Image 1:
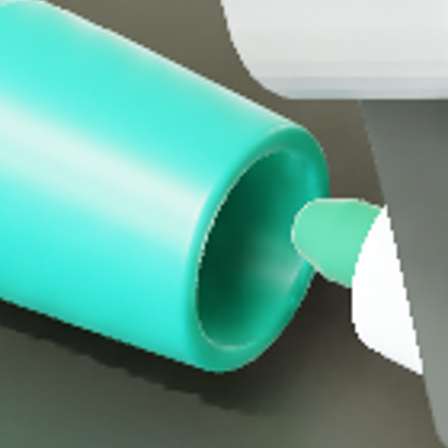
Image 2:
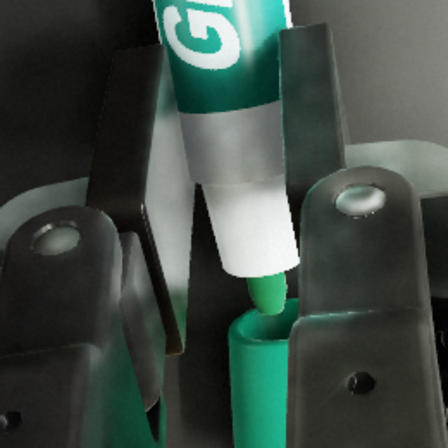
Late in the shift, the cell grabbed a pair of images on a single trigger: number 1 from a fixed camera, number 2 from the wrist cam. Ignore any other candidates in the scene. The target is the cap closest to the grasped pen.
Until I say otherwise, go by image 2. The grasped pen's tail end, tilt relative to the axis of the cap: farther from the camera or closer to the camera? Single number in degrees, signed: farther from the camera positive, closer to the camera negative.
1
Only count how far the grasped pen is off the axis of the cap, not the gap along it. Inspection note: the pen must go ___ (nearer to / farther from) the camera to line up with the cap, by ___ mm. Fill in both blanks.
Farther from, 1.7 mm
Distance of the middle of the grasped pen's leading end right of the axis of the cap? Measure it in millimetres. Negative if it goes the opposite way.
-1.7
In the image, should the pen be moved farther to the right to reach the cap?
Yes
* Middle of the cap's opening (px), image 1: x=259, y=249
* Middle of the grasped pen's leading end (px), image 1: x=304, y=224
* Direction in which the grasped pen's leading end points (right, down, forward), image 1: [-0.84, -0.33, 0.43]
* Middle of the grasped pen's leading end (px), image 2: x=271, y=312
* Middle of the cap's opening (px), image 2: x=285, y=320
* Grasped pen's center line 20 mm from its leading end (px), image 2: x=248, y=172
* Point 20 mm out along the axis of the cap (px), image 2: x=262, y=183
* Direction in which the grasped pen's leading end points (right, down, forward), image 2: [0.16, 0.97, 0.16]
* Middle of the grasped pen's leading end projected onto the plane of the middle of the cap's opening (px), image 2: x=274, y=327
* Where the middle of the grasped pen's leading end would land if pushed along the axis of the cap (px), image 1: x=274, y=212
